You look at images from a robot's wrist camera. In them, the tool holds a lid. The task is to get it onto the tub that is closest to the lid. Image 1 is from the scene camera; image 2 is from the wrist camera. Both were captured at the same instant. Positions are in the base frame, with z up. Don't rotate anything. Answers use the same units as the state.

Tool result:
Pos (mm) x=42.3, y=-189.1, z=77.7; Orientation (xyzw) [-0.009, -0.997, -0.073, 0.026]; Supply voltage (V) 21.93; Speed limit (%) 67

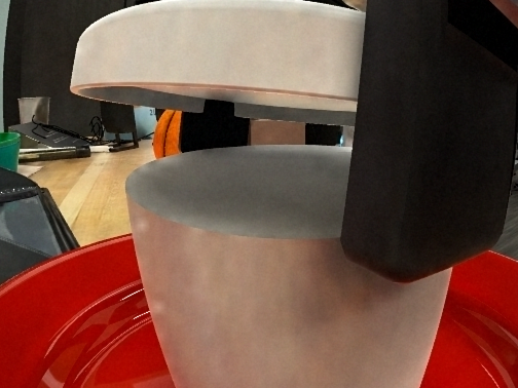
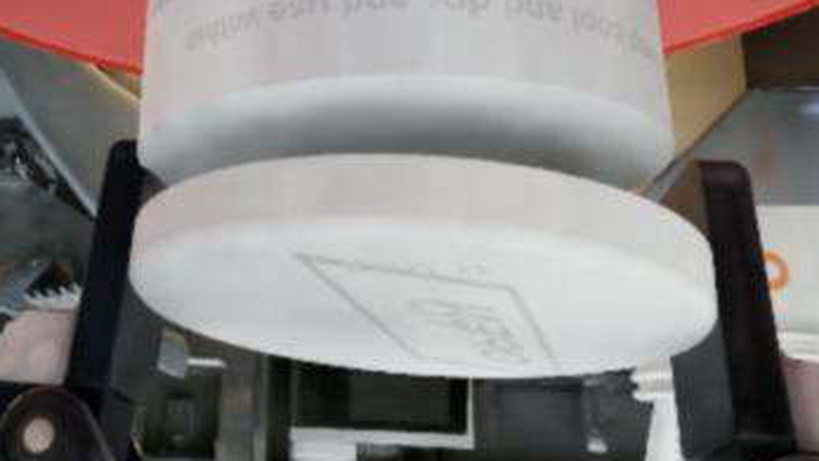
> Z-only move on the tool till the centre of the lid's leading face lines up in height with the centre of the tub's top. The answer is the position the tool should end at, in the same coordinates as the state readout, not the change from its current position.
x=42.3, y=-189.1, z=65.7
